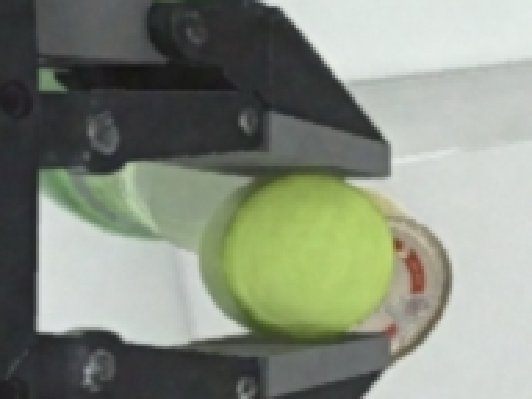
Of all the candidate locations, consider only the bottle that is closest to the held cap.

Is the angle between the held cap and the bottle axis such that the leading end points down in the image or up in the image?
Down
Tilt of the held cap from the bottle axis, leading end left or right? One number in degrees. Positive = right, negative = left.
-10
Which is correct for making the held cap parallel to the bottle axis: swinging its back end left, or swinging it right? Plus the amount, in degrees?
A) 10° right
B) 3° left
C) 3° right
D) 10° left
D
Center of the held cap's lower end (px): [290, 255]
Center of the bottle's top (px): [223, 198]
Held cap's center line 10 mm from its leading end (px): [312, 255]
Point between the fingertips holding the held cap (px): [322, 256]
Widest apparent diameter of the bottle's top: 146 px
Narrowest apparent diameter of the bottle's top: 117 px
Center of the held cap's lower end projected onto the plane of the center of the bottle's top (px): [243, 198]
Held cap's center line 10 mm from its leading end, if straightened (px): [310, 280]
